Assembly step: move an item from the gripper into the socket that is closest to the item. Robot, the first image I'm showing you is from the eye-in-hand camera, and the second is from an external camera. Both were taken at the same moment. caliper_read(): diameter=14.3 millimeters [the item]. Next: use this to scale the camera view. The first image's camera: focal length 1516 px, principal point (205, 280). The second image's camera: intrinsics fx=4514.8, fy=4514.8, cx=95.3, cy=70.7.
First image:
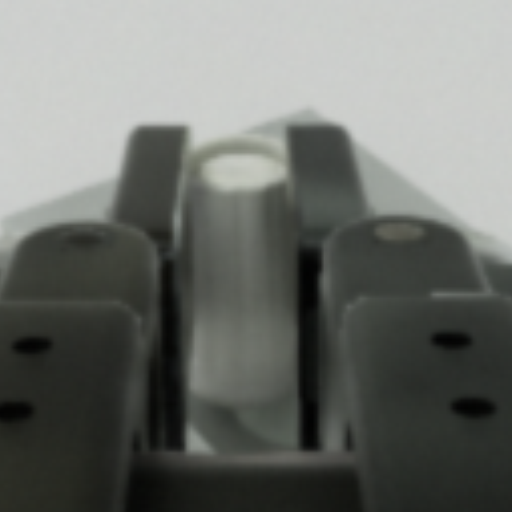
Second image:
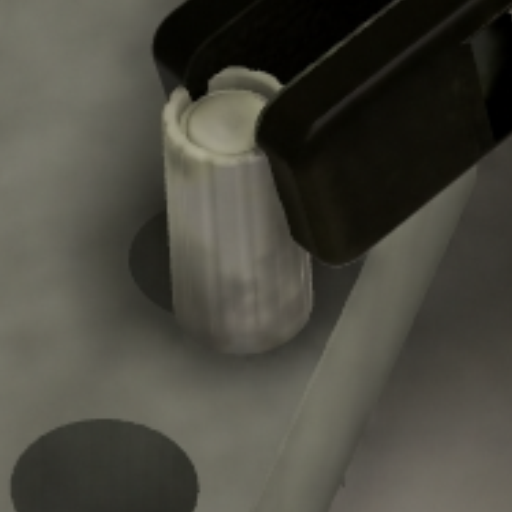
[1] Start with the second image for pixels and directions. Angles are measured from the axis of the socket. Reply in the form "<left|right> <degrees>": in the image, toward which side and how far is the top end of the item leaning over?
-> left 4
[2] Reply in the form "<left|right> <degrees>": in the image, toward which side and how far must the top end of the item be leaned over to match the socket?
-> right 4
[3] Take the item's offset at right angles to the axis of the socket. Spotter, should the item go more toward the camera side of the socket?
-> No
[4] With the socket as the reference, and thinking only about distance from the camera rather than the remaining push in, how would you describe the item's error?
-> Closer to the camera than the target
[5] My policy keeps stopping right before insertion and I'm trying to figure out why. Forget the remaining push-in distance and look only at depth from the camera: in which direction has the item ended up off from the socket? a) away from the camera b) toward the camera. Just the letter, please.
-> b
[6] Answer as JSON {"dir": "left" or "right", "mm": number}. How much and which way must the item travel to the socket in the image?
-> {"dir": "left", "mm": 2.7}
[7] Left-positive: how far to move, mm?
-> 2.7 mm
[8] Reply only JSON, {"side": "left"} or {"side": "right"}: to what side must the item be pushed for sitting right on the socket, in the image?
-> {"side": "left"}
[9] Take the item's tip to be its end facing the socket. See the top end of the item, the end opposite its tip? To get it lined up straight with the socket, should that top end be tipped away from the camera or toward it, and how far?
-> Away from the camera, 4 degrees.
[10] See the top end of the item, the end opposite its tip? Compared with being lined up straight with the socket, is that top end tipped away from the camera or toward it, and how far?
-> Toward the camera, 4 degrees.
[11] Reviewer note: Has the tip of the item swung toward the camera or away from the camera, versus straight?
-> The tip has swung 4° away from the camera.
